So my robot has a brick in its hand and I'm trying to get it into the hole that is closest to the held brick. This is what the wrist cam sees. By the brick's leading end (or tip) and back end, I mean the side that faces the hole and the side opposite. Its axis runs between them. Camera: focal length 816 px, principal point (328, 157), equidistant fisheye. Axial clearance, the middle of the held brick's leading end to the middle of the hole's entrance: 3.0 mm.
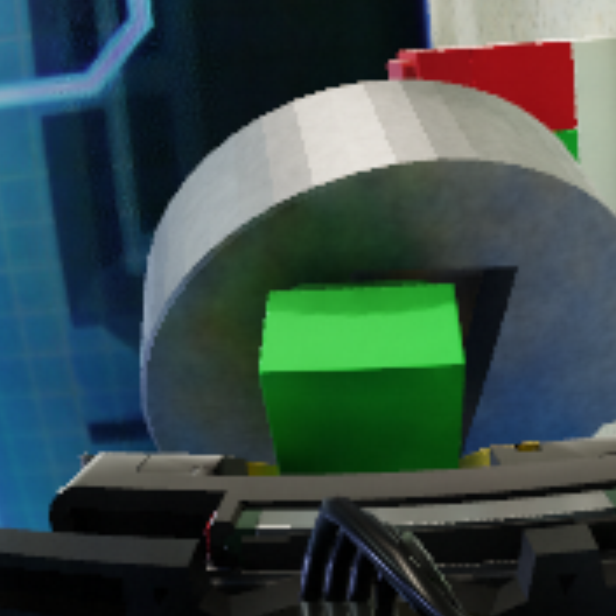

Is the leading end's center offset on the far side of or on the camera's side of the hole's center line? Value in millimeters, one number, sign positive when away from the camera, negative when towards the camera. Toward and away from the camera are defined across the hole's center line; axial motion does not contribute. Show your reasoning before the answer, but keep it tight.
Leading end at (368, 390), hole at (410, 391)
Gap along the axis ≈ 3.0 mm
Pushed straight in, it lands at (366, 380)
Its miss has a component of 22.2 px towards the camera
Scale that way ≈ 3.23 px/mm
Offset = 22.2 / 3.23 = 6.9 mm
=> -6.9
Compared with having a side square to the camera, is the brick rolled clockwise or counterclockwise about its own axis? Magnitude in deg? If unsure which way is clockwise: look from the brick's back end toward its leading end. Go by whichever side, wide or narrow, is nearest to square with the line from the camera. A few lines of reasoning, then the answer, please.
Across its leading end, its midline runs from (302, 393) to (434, 387)
Square to the camera, that would run from (302, 391) to (434, 389)
So it's rolled about 2° counterclockwise
=> counterclockwise, 2 deg
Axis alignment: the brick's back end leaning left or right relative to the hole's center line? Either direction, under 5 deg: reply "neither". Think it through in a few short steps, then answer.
Leading end at (368, 390)
10 mm back along its center line: (369, 429)
If it were straight, that would be at (377, 427)
The difference has a component of 8.9 px left
At about 5.23 px/mm, that's 8.9 / 5.23 = 1.7 mm
Its back end leans asin(1.7 / 10) = 10° that way, so its leading end points right
=> left
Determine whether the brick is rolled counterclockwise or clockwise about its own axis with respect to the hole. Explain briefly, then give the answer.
Across its leading end, its midline runs from (302, 393) to (434, 387)
Matched to the hole, that would run from (302, 385) to (433, 395)
So it's rolled about 10° counterclockwise
=> counterclockwise
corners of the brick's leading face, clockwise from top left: (286, 283), (436, 277), (433, 472), (315, 476)
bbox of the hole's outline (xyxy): [320, 266, 518, 489]
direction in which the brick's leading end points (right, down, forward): [0.02, -0.53, 0.85]
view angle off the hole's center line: 48 deg
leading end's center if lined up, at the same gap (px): (413, 401)
